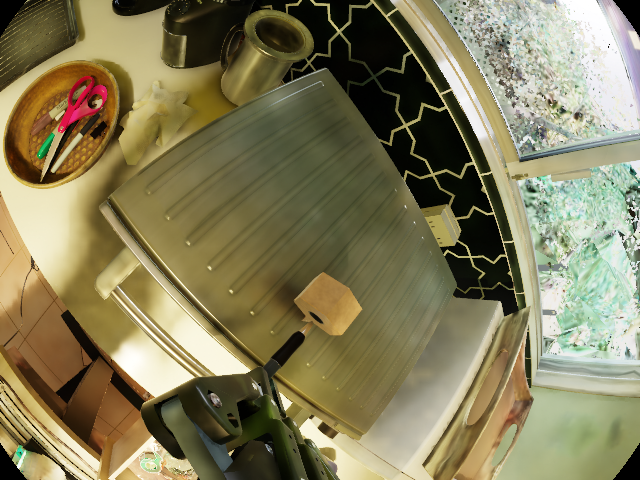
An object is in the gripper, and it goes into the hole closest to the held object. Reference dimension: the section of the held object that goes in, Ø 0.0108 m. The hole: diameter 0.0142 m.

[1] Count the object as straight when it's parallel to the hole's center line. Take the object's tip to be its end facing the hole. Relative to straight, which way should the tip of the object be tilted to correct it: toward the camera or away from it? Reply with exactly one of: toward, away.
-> toward
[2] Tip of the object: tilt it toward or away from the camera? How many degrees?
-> Toward, 20°
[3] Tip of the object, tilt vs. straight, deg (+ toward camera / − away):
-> -20°
